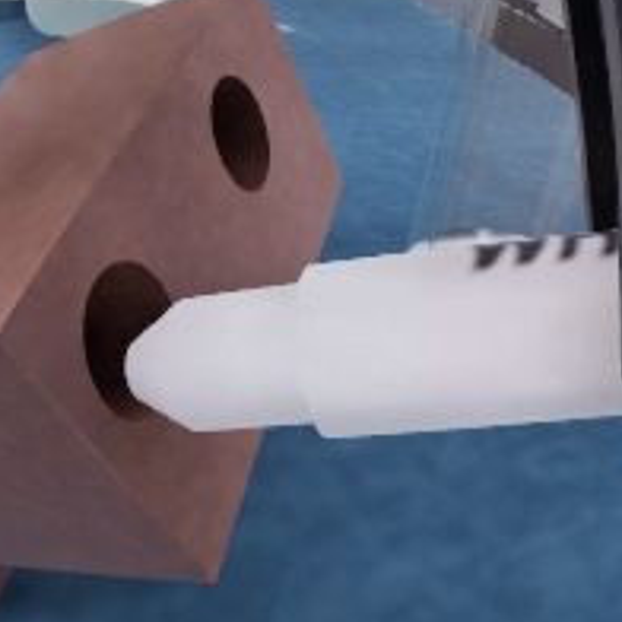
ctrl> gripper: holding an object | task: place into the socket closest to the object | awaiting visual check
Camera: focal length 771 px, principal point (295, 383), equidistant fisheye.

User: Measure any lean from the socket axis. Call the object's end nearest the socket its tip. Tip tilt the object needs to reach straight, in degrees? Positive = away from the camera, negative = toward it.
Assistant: +8°
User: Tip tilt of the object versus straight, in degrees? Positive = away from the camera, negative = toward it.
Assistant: -8°
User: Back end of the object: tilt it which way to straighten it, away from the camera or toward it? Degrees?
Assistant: Toward the camera, 8°
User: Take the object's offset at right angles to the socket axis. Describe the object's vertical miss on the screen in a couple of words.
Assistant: Too far down
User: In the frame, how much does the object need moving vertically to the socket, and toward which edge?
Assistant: 3 mm, toward the top edge
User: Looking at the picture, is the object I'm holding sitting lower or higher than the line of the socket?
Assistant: lower
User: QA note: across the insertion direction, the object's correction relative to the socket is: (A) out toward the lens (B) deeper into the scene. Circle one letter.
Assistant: B
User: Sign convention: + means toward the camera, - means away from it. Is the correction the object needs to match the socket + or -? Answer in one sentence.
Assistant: The correction is -.
